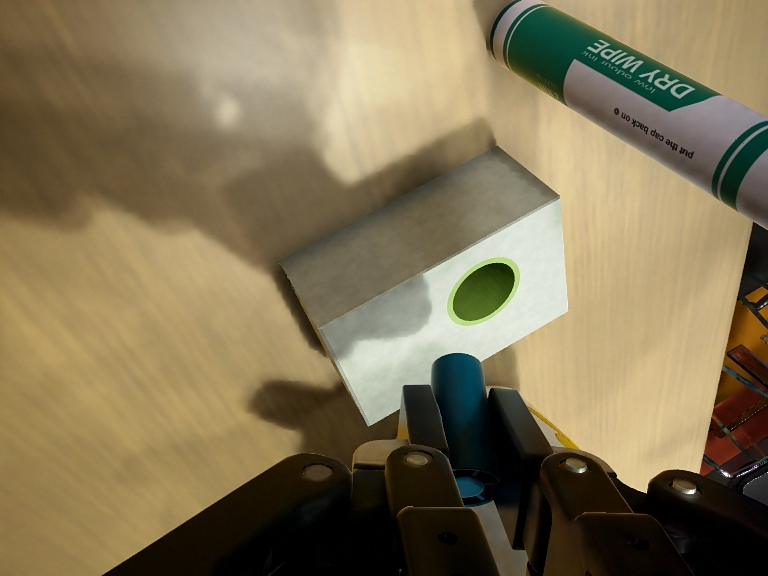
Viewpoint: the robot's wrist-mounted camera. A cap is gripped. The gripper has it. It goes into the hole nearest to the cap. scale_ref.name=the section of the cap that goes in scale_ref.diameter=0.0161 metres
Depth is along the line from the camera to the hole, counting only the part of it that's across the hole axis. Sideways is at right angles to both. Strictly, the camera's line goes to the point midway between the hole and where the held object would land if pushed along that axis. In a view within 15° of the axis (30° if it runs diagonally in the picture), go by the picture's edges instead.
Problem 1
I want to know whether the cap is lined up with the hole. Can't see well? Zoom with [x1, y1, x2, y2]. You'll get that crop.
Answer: [260, 156, 680, 576]
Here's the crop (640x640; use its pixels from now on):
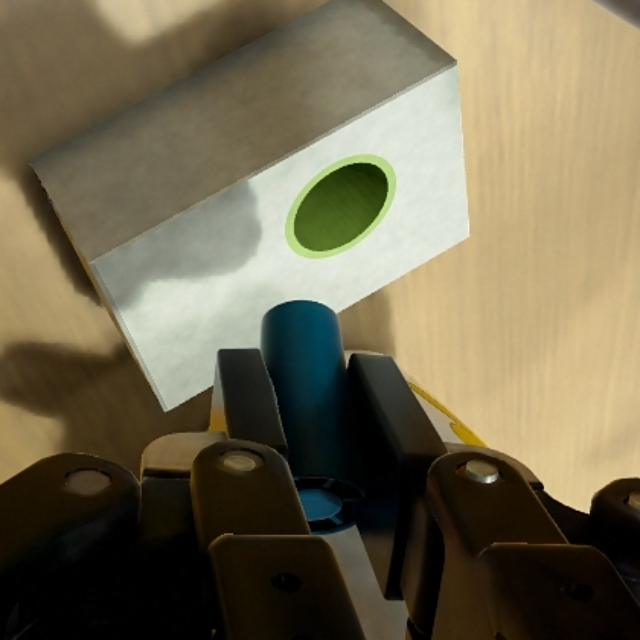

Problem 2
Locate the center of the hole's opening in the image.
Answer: [341, 208]

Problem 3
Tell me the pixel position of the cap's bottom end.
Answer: [299, 323]

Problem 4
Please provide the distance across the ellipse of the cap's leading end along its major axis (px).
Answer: 80

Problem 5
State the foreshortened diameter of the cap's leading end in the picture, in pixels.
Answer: 50

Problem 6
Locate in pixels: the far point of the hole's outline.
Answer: [360, 234]

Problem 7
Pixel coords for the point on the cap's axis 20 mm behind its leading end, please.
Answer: [305, 420]

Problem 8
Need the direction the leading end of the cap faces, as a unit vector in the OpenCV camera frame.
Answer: [0.03, -0.70, 0.72]

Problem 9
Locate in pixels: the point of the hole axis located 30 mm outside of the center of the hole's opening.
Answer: [436, 313]

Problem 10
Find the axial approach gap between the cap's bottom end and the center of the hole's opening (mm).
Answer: 17.1

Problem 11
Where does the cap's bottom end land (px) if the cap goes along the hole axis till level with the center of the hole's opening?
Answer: [253, 262]

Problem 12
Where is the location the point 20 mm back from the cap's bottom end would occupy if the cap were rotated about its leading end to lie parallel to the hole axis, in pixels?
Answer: [362, 406]

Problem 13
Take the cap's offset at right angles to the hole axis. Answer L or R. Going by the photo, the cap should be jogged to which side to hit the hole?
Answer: R

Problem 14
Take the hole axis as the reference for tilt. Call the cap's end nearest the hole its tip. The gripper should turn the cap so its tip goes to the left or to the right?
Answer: So the tip goes to the left.

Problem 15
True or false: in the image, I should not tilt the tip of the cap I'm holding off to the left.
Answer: False
